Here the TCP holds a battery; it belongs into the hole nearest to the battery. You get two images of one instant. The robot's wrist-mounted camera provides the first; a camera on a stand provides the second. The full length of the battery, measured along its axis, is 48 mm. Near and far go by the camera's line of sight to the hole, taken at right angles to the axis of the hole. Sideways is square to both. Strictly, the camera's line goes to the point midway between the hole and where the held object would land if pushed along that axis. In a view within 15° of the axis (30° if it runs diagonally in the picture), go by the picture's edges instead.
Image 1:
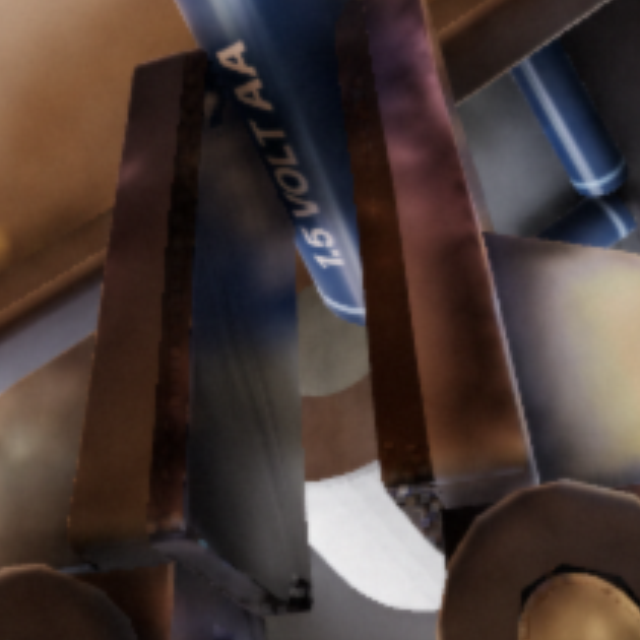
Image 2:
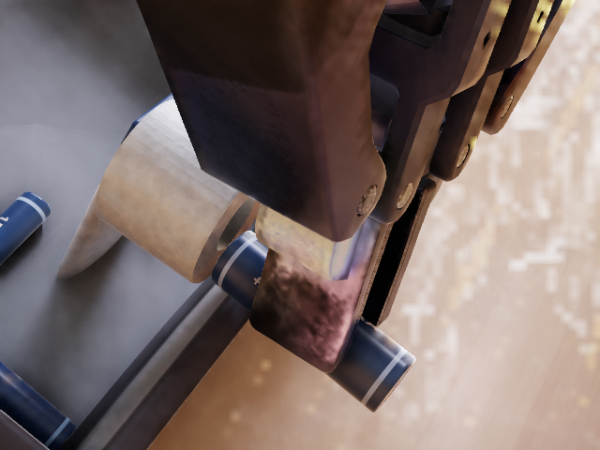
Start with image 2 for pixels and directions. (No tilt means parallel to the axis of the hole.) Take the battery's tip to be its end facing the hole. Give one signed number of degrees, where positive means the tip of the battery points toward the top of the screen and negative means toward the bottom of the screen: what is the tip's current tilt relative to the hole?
4
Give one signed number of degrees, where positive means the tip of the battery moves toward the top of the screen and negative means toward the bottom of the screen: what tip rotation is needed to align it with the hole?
-4
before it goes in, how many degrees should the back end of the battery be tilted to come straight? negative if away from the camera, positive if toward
-8°
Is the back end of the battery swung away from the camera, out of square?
No
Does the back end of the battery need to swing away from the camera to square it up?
Yes
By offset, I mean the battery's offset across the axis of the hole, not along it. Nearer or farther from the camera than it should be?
nearer
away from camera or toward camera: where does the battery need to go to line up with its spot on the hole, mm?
away from camera, 5.3 mm
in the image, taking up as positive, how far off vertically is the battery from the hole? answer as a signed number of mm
-6.6 mm
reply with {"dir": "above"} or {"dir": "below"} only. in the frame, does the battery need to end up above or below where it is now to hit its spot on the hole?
{"dir": "above"}
